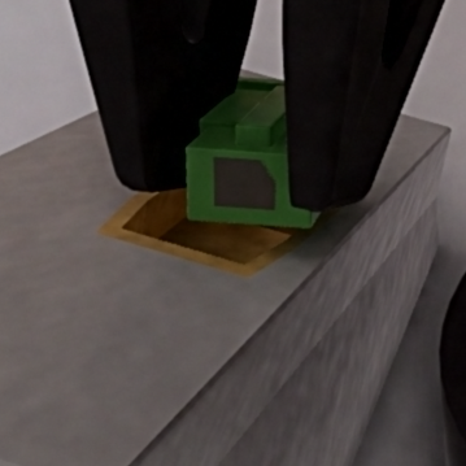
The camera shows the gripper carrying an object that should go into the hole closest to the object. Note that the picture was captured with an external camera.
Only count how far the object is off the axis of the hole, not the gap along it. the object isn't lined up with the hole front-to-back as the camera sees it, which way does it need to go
forward, toward the camera
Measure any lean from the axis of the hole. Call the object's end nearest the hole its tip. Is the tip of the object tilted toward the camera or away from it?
toward
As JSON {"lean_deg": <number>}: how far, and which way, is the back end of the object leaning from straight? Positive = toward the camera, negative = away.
{"lean_deg": -2}
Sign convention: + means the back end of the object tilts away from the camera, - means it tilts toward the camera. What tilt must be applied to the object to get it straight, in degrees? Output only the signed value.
-2
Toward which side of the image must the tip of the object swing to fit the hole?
Left
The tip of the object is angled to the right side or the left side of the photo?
It is angled to the right side.
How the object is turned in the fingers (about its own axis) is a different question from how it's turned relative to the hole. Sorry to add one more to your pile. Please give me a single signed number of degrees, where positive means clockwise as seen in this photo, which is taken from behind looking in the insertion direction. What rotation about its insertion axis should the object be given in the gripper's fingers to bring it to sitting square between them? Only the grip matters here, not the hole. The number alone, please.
8
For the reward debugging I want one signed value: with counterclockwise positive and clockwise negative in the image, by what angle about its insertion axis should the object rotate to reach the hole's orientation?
-7°
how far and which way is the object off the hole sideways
4.4 mm right
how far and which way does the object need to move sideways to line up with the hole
4.4 mm left
